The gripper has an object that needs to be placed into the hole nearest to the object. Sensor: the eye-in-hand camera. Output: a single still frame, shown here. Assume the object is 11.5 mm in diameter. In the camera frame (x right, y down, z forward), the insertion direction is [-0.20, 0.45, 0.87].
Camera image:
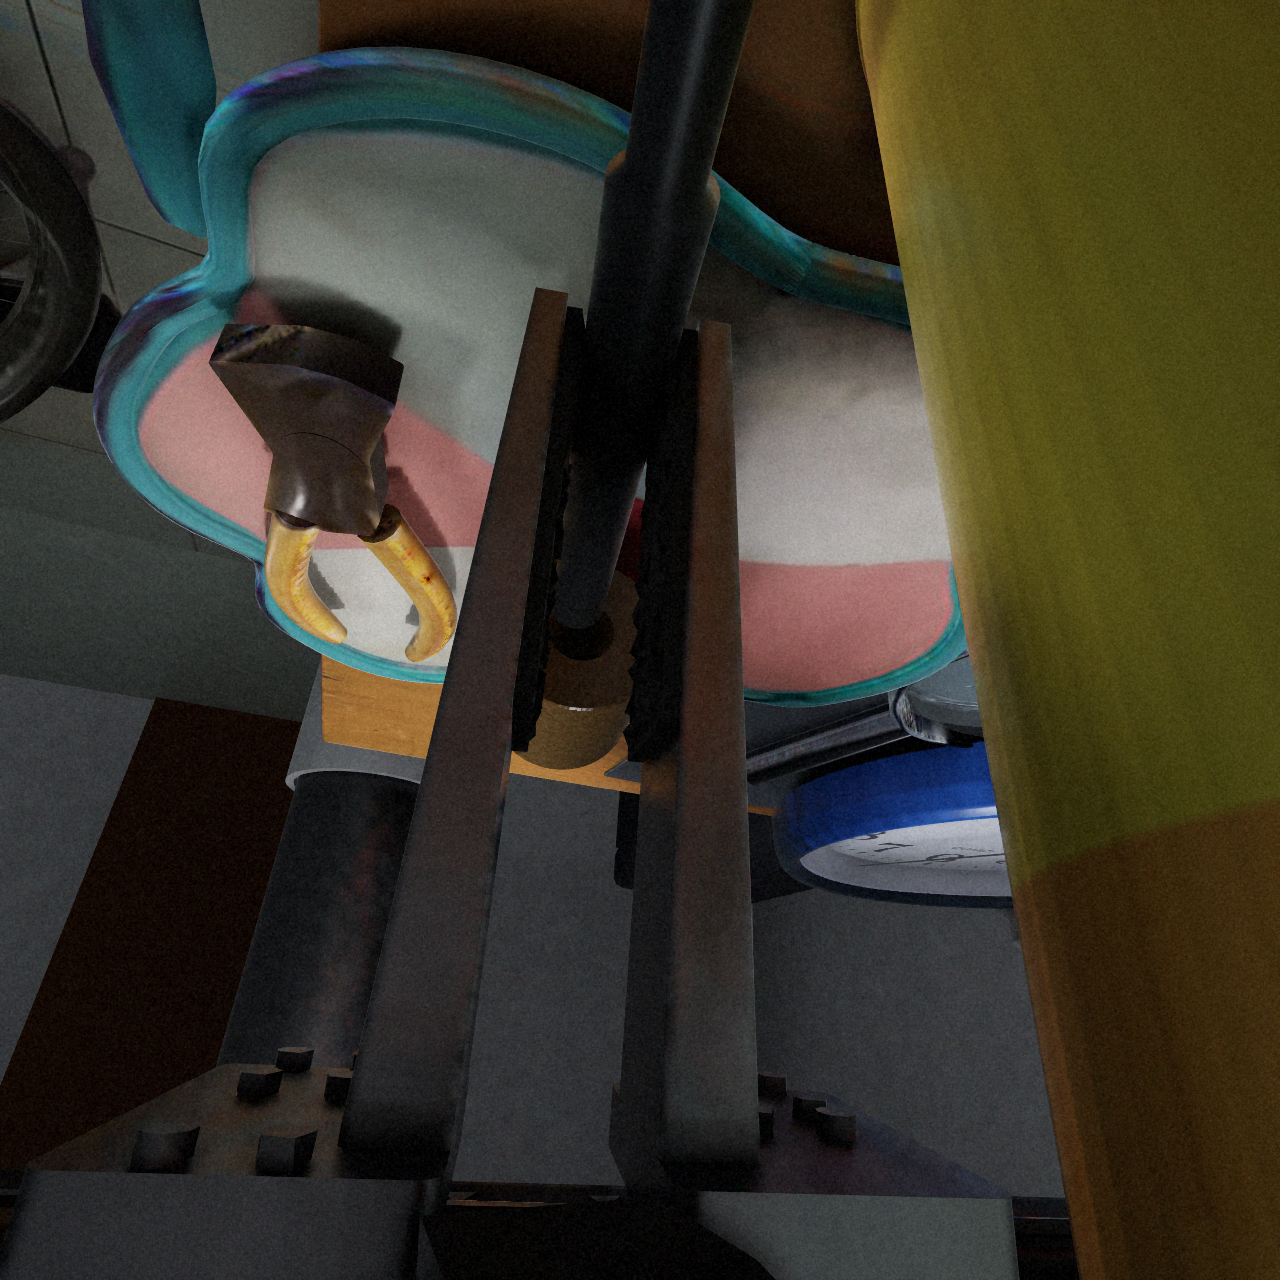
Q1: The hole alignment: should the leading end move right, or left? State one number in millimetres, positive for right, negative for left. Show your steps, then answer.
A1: Leading end at (576, 605), hole at (581, 630)
Gap along the axis ≈ 7.7 mm
Pushed straight in, it lands at (572, 622)
Its miss has a component of 10.9 px left
Scale that way ≈ 4.4 px/mm
Offset = 10.9 / 4.4 = 2.5 mm
=> +2.5

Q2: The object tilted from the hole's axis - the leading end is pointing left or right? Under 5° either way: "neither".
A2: neither

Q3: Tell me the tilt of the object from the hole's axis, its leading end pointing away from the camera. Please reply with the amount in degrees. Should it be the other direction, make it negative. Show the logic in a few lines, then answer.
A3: Leading end at (576, 605)
50 mm back along its center line: (604, 471)
If it were straight, that would be at (615, 451)
The difference has a component of 22.1 px toward the camera
At about 4.83 px/mm, that's 22.1 / 4.83 = 4.6 mm
Its back end leans asin(4.6 / 50) = 5° that way, so its leading end points away from the camera
=> +5

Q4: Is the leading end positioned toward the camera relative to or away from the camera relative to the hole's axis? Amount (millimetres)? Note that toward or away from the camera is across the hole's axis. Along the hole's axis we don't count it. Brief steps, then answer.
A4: Leading end at (576, 605), hole at (581, 630)
Gap along the axis ≈ 7.7 mm
Pushed straight in, it lands at (572, 622)
Its miss has a component of 5.7 px away from the camera
Scale that way ≈ 3.84 px/mm
Offset = 5.7 / 3.84 = 1.5 mm
=> away, 1.5 mm

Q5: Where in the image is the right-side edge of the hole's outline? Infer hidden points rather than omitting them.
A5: (613, 639)

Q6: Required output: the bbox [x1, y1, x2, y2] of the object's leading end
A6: [550, 582, 603, 629]

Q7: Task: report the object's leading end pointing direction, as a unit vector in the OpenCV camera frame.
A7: [-0.17, 0.38, 0.91]
